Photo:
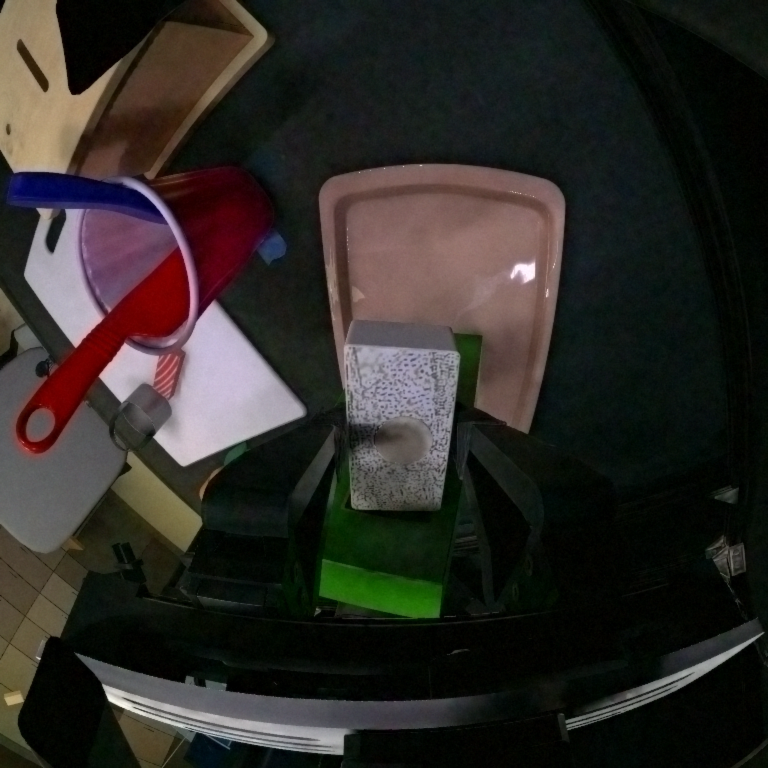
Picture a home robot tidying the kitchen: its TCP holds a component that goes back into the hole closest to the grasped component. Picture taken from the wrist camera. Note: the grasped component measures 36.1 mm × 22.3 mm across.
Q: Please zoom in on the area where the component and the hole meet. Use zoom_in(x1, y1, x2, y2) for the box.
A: zoom_in(260, 280, 530, 550)
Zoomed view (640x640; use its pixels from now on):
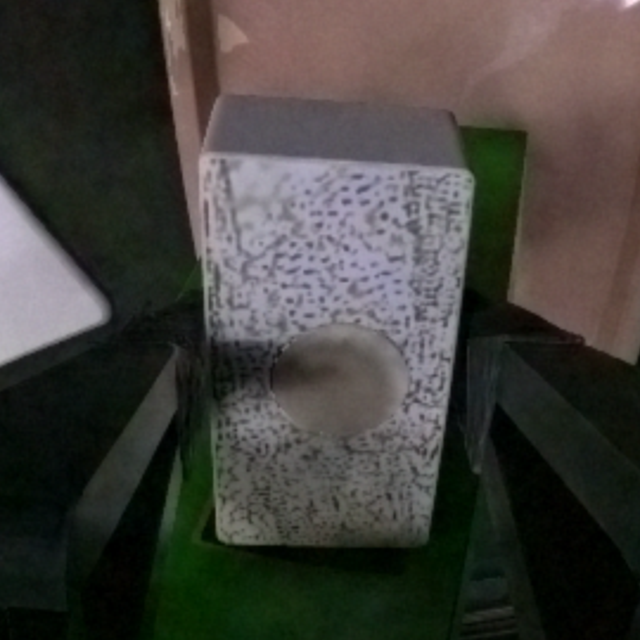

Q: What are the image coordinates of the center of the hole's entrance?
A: (314, 510)

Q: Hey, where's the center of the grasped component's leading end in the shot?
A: (322, 503)

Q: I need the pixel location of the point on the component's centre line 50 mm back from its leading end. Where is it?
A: (331, 265)

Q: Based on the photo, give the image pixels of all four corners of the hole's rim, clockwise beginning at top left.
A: (236, 448), (425, 476), (402, 579), (197, 543)

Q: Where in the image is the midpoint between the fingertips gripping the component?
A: (326, 302)

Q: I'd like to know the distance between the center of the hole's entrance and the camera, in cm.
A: 17.2 cm

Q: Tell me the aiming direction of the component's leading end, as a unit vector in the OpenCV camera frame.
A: [-0.01, 0.86, 0.50]

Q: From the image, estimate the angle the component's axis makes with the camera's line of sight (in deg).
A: 44°

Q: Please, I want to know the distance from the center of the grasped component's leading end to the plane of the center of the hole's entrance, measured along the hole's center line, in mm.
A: 2.9 mm

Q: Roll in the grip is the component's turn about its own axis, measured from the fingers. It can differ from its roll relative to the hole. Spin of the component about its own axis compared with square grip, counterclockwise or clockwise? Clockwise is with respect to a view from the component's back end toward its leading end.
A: Clockwise

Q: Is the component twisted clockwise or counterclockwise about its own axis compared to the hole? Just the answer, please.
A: Counterclockwise

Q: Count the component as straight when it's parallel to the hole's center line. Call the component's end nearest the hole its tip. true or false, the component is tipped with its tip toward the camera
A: true

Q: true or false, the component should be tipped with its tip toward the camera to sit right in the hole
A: false

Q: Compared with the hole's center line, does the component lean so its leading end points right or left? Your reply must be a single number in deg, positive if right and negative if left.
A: -6

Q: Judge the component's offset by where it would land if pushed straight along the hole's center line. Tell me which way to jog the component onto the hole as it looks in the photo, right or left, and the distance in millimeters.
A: Left, 1.7 millimeters

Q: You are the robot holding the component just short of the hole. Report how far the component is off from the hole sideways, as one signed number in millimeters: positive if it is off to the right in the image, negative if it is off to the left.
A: +1.7 mm
